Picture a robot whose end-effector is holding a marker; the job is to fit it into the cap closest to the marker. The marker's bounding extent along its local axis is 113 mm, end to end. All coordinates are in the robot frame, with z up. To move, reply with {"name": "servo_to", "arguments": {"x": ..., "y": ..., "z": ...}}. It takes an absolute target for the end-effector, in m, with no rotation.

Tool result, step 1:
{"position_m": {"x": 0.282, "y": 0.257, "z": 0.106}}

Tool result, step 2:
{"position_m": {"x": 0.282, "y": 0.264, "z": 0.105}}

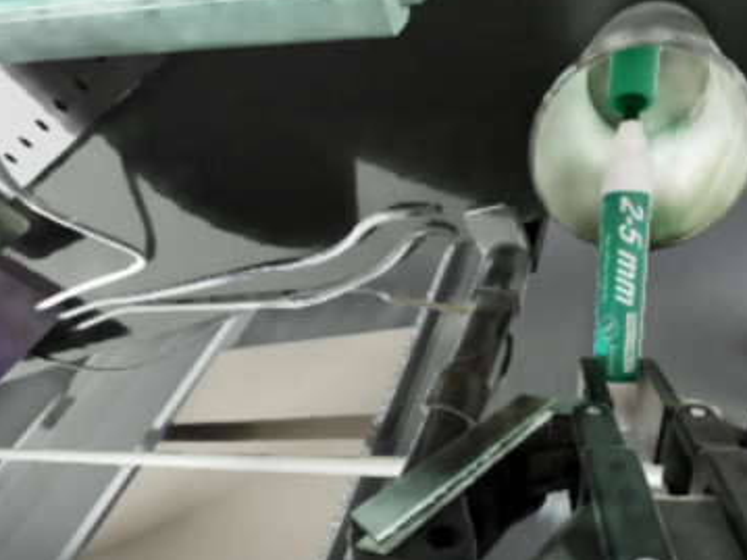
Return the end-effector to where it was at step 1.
{"name": "servo_to", "arguments": {"x": 0.282, "y": 0.257, "z": 0.106}}

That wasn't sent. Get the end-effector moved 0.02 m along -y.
{"name": "servo_to", "arguments": {"x": 0.282, "y": 0.244, "z": 0.105}}
